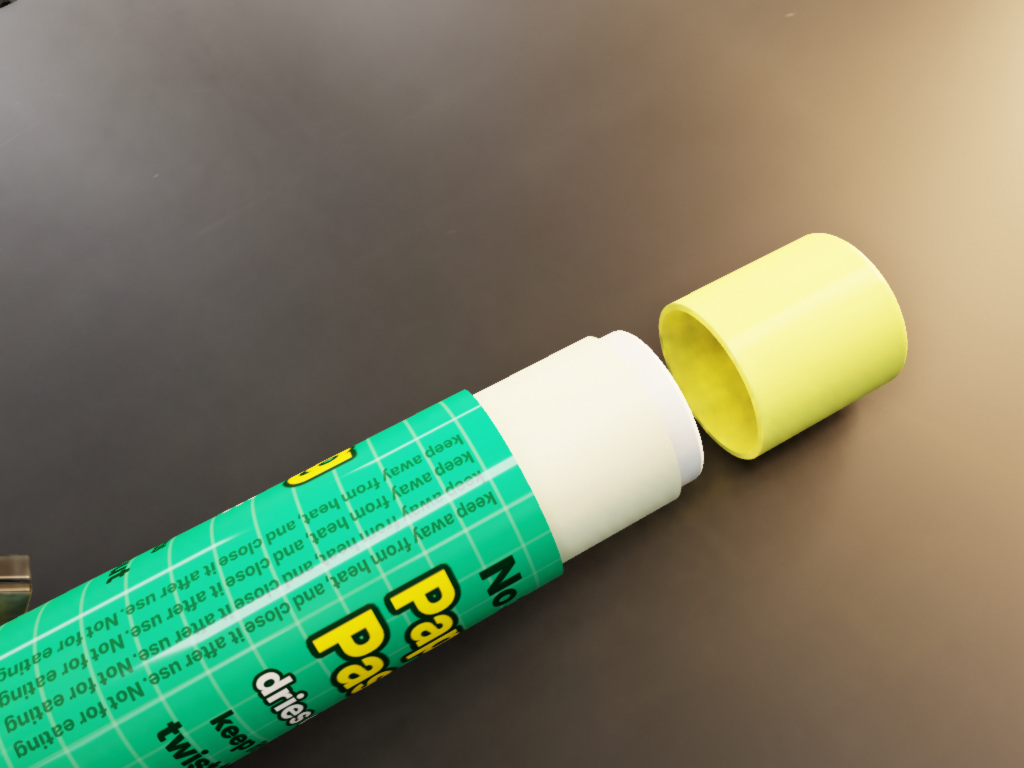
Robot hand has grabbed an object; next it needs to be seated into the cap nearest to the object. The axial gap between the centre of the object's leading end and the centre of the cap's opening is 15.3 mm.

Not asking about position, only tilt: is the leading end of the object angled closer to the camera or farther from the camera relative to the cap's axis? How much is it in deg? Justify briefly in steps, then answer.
Leading end at [655, 403]
50 mm back along its center line: [349, 568]
If it were straight, that would be at [349, 566]
The difference has a component of 0.9 px closer to the camera
At about 0.89 px/mm, that's 0.9 / 0.89 = 1.0 mm
Its rear end leans asin(1.0 / 50) = 1° that way, so its leading end points farther from the camera
=> Farther, 1 degree
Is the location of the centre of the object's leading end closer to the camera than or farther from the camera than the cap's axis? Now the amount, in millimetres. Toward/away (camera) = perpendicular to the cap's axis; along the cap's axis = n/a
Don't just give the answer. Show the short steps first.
Leading end at [655, 403], cap at [706, 382]
Gap along the axis ≈ 15.3 mm
Pushed straight in, it lands at [741, 357]
Its miss has a component of 42.5 px closer to the camera
Scale that way ≈ 2.44 px/mm
Offset = 42.5 / 2.44 = 17.4 mm
=> Closer, 17.4 mm
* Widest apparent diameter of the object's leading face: 169 px
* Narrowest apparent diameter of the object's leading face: 55 px
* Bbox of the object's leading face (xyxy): [611, 328, 706, 477]
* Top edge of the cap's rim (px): [667, 312]
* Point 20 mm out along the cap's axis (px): [607, 435]
